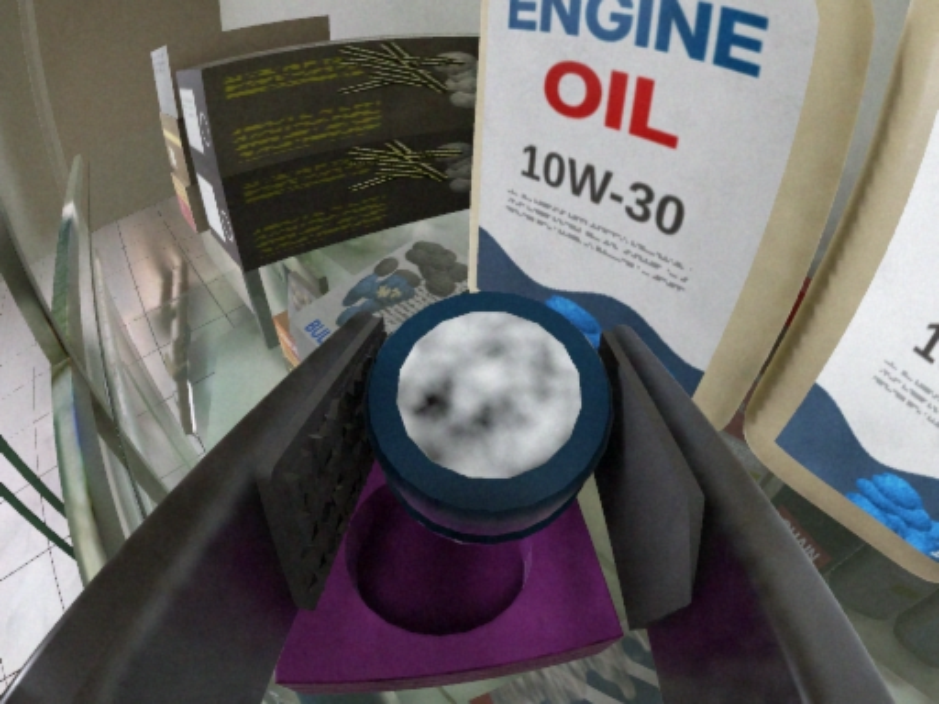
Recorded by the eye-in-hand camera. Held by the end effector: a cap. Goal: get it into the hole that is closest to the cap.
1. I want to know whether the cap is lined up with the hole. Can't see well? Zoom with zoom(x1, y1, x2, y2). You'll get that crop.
zoom(210, 144, 770, 704)
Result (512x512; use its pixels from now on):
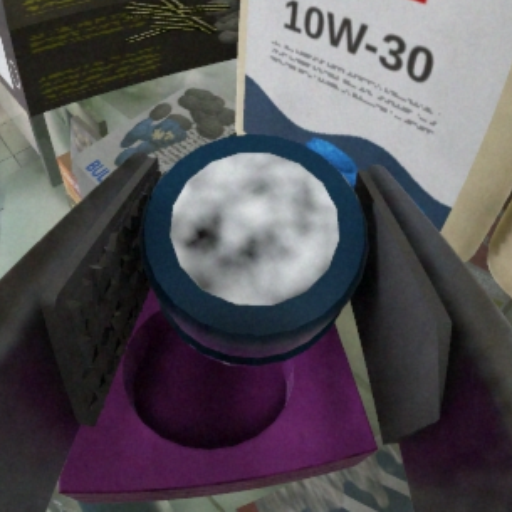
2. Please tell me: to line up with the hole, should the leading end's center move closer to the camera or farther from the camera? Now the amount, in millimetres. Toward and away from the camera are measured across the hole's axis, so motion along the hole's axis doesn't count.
11 mm closer
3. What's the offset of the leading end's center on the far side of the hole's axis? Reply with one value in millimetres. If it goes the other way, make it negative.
11
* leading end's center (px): [251, 271]
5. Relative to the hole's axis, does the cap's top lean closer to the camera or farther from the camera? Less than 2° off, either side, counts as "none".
closer
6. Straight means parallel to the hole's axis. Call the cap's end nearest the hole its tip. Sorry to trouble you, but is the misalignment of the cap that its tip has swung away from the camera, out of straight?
Yes
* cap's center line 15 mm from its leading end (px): [253, 245]
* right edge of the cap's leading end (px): [345, 270]
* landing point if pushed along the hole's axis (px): [245, 331]
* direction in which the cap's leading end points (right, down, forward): [0.01, 0.50, 0.87]
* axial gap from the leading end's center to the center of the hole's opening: 27 mm
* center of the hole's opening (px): [207, 366]
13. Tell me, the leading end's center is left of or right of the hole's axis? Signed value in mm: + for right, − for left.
10
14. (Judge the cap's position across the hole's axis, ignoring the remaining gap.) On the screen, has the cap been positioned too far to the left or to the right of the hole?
It has been positioned too far to the right.
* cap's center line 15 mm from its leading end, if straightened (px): [255, 224]
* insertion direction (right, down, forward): [-0.03, 0.75, 0.67]
